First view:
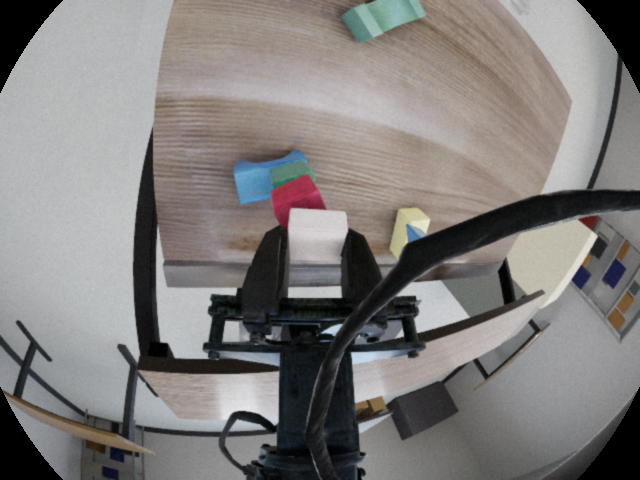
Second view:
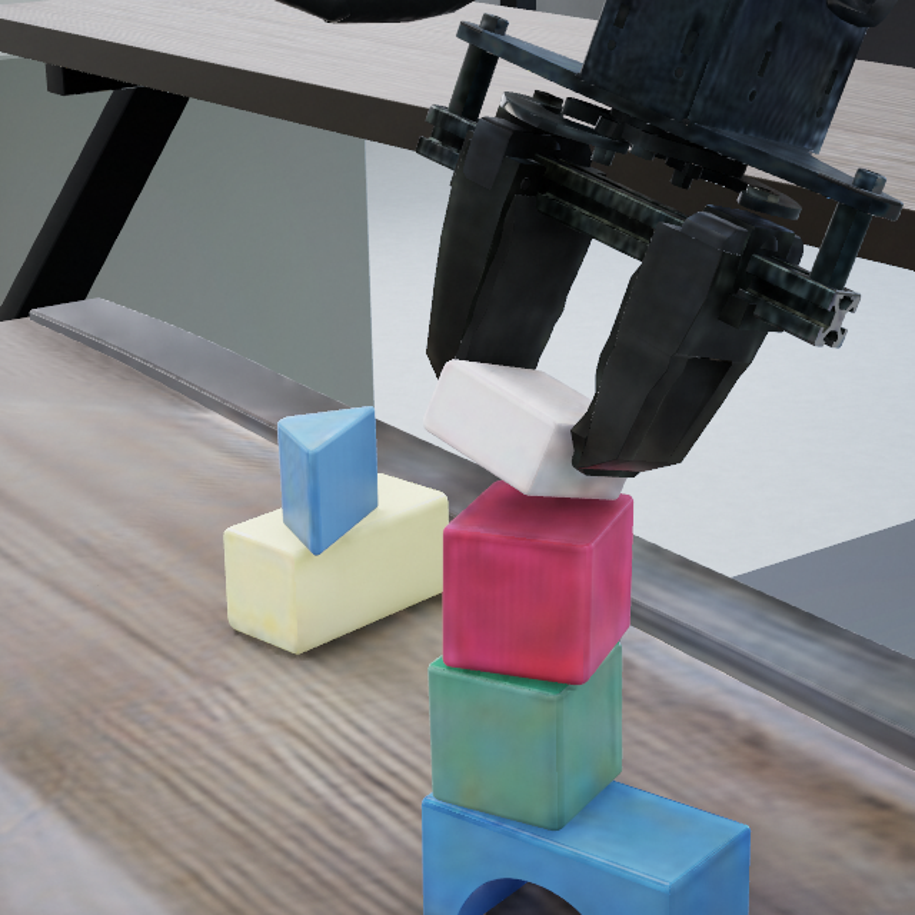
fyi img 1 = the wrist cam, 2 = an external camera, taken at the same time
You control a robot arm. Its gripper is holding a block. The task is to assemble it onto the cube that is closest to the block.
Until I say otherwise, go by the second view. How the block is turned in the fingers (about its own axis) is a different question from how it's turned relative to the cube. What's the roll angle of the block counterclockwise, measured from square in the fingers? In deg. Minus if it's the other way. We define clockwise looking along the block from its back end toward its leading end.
-1
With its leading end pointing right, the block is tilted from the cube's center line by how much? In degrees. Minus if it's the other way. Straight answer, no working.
-22
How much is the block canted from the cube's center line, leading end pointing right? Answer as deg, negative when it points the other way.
-22
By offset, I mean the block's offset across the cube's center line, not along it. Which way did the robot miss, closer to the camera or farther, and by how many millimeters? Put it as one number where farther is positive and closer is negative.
+2.9 mm
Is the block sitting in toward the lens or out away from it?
out
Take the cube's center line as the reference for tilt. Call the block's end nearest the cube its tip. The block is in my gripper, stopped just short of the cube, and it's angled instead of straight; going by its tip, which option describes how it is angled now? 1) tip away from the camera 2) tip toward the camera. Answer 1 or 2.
2
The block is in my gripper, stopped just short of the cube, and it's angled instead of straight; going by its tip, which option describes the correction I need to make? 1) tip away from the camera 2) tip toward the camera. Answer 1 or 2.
1
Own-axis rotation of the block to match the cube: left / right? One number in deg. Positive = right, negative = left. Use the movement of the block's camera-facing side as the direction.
23
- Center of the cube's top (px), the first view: [305, 220]
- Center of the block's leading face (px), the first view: [316, 226]
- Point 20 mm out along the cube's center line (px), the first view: [312, 239]
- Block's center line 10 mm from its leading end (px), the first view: [315, 239]
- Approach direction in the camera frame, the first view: [-0.26, -0.56, 0.78]
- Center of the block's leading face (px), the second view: [518, 464]
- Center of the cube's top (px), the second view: [539, 509]
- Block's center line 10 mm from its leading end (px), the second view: [538, 418]
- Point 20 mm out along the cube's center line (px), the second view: [538, 411]
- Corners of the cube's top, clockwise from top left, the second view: [439, 527], [495, 476], [635, 492], [587, 546]
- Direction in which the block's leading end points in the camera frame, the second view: [-0.36, 0.90, 0.25]
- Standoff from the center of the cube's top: 8.2 mm
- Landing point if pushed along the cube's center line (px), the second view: [519, 504]
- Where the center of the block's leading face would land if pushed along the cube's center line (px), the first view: [312, 219]
